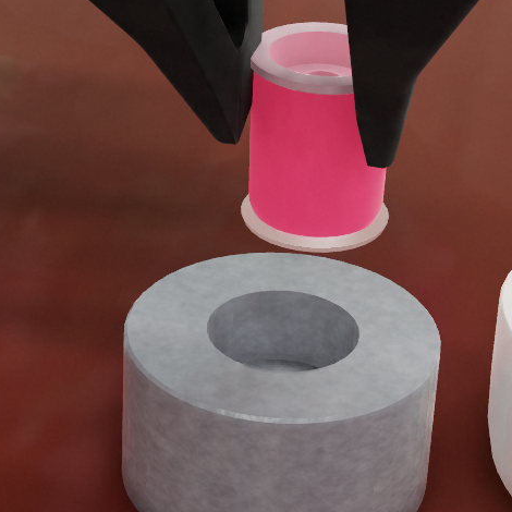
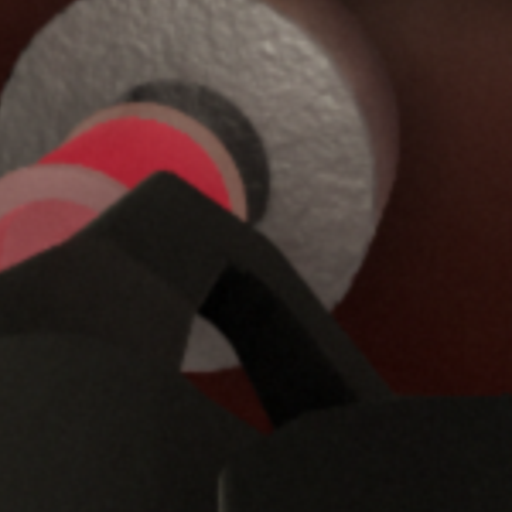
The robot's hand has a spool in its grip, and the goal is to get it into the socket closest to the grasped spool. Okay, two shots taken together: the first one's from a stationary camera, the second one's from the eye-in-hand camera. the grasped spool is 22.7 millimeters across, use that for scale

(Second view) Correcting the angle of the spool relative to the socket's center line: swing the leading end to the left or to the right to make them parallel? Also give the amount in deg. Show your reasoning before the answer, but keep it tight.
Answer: Leading end at (146, 203)
10 mm back along its center line: (118, 231)
If it were straight, that would be at (119, 230)
The difference has a component of 0.3 px to the left
At about 9.36 px/mm, that's 0.3 / 9.36 = 0.0 mm
Its back end leans asin(0.0 / 10) = 0° that way
Answer: 0°

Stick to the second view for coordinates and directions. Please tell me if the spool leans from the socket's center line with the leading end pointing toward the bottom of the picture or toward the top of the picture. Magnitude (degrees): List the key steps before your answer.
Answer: Leading end at (146, 203)
10 mm back along its center line: (118, 231)
If it were straight, that would be at (119, 230)
The difference has a component of 0.5 px toward the bottom of the picture
At about 9.61 px/mm, that's 0.5 / 9.61 = 0.1 mm
Its back end leans asin(0.1 / 10) = 1° that way, so its leading end points toward the top of the picture
Answer: Up, 1°

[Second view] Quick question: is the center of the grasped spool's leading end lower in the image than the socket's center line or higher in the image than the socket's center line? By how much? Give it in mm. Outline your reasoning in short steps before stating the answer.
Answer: Leading end at (146, 203), socket at (174, 175)
Gap along the axis ≈ 21.5 mm
Pushed straight in, it lands at (195, 155)
Its miss has a component of 21.9 px toward the top of the picture
Scale that way ≈ 7.87 px/mm
Offset = 21.9 / 7.87 = 2.8 mm
Answer: Higher, 2.8 mm

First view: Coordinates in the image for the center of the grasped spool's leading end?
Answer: (314, 216)

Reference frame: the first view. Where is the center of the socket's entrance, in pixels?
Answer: (283, 329)

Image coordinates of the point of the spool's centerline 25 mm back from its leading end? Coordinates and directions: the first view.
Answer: (323, 68)

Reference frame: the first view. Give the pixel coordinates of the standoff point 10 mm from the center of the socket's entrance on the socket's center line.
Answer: (286, 275)

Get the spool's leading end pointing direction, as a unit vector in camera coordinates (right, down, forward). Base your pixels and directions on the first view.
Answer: [-0.07, 0.88, 0.47]

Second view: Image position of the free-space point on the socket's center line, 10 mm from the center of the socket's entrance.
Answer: (152, 197)

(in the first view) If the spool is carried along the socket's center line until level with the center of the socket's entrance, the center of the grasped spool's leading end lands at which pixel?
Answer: (306, 334)

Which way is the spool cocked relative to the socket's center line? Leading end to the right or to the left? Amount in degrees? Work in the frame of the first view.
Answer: 0°
